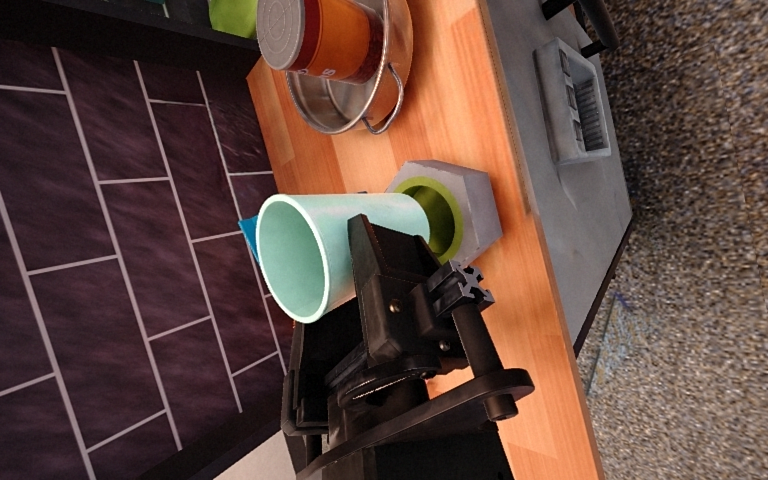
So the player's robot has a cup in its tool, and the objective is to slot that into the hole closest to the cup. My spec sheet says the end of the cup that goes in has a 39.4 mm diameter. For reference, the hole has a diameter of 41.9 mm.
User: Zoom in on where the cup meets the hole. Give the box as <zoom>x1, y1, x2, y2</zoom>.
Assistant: <zoom>270, 140, 510, 380</zoom>
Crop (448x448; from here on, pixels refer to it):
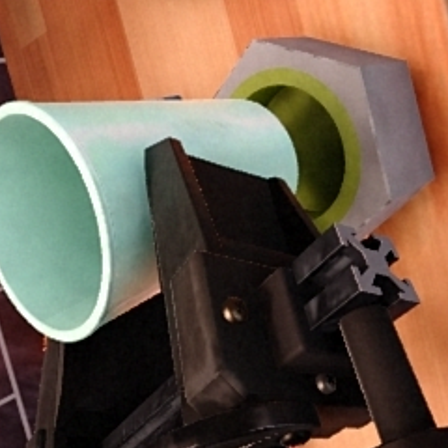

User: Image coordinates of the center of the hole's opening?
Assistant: (281, 156)

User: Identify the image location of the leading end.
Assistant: (244, 165)

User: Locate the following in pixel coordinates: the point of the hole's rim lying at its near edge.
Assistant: (341, 138)

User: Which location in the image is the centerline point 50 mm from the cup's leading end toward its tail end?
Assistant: (99, 206)

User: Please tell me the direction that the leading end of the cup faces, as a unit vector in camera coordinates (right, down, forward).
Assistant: [0.67, -0.20, 0.72]

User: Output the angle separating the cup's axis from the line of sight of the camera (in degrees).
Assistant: 40 deg

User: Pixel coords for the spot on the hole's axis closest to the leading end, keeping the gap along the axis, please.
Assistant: (251, 165)

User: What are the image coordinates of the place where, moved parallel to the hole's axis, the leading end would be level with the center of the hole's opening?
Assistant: (274, 156)

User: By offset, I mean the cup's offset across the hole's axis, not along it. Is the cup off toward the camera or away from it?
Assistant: away

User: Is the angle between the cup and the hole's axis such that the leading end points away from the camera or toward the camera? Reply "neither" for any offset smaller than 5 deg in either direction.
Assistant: neither

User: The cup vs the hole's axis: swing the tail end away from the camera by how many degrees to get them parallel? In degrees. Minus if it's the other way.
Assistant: 1

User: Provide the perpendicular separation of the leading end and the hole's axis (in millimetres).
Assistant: 2.5 mm
